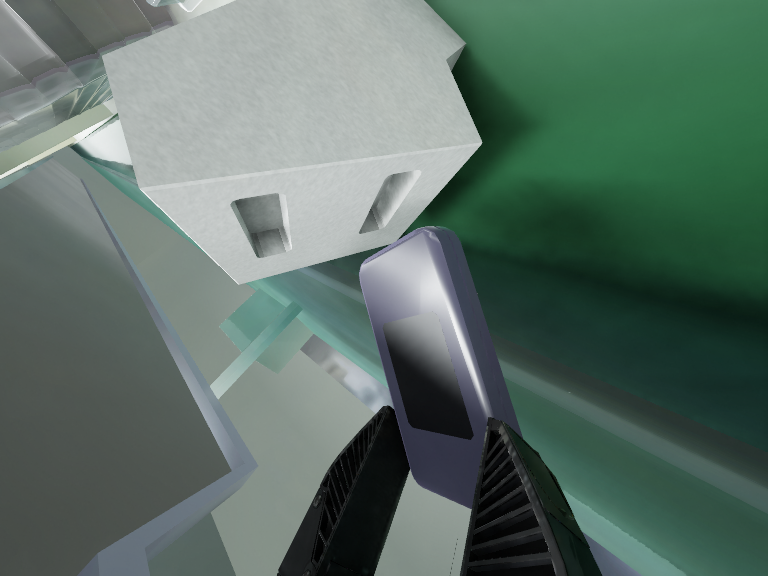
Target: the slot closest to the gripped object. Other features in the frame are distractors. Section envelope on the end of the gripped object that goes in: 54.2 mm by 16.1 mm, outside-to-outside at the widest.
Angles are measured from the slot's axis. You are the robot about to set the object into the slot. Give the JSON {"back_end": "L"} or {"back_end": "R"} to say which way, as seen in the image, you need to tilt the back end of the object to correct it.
{"back_end": "R"}

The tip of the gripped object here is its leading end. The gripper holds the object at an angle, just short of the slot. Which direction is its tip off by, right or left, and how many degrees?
Right, 4.8 degrees

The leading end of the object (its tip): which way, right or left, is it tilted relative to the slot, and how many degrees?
Right, 4.8°

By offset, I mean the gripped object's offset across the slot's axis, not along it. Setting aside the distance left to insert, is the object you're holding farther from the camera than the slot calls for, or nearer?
Nearer

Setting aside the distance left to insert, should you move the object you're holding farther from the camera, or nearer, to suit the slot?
Farther

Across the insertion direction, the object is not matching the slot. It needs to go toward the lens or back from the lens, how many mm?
Back from the lens, 3.8 mm.
